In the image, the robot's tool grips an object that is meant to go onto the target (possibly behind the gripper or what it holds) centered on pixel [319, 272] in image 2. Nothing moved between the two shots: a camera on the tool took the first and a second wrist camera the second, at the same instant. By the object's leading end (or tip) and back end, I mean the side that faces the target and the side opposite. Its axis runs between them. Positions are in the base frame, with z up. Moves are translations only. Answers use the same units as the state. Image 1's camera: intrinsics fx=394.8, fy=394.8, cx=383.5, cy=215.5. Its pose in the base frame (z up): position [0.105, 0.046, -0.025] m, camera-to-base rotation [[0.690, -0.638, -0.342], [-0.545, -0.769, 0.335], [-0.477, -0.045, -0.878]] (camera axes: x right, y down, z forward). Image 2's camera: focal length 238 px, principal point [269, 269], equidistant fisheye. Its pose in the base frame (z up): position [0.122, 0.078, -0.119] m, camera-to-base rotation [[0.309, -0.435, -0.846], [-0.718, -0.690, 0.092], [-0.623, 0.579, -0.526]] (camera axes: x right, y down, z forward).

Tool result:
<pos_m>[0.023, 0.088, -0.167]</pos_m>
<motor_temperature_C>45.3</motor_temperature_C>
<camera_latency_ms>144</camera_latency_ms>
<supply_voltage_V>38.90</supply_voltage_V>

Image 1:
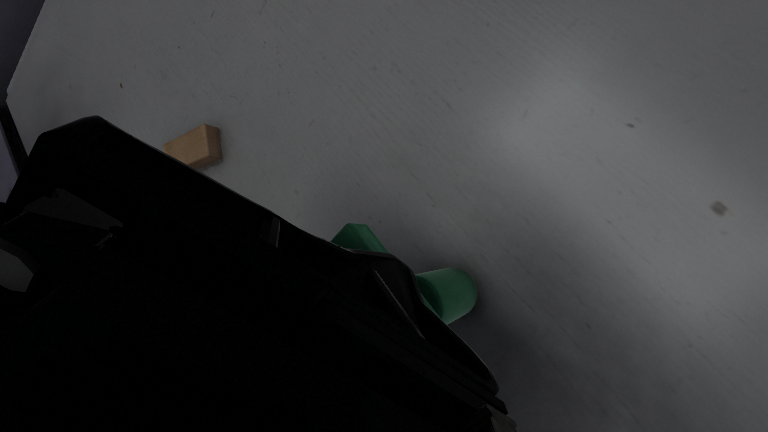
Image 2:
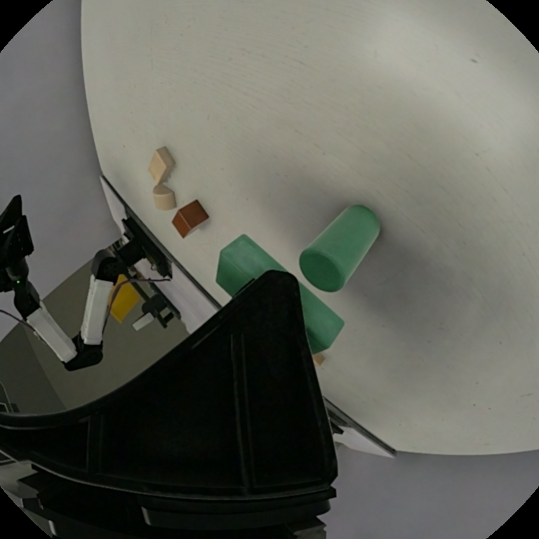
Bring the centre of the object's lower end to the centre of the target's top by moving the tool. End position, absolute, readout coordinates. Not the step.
[0.019, 0.080, -0.193]
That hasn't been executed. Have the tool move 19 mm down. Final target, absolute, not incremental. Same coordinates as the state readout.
[0.023, 0.088, -0.186]
